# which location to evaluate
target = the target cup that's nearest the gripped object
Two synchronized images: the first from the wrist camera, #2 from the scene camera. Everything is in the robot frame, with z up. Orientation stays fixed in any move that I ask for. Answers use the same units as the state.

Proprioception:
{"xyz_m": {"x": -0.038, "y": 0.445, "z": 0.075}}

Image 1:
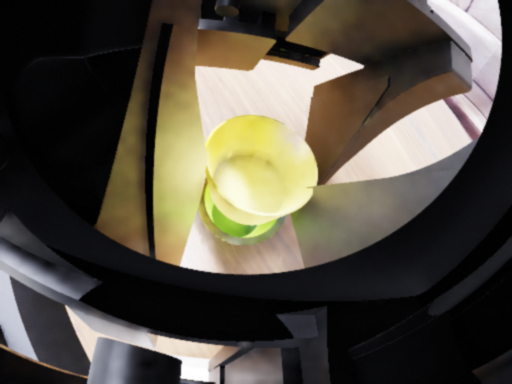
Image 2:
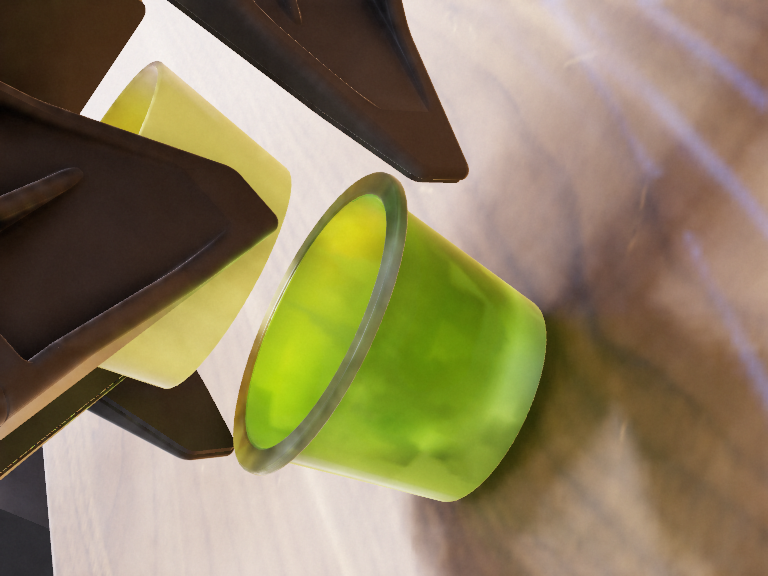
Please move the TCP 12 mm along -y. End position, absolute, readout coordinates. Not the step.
{"x": -0.038, "y": 0.433, "z": 0.075}
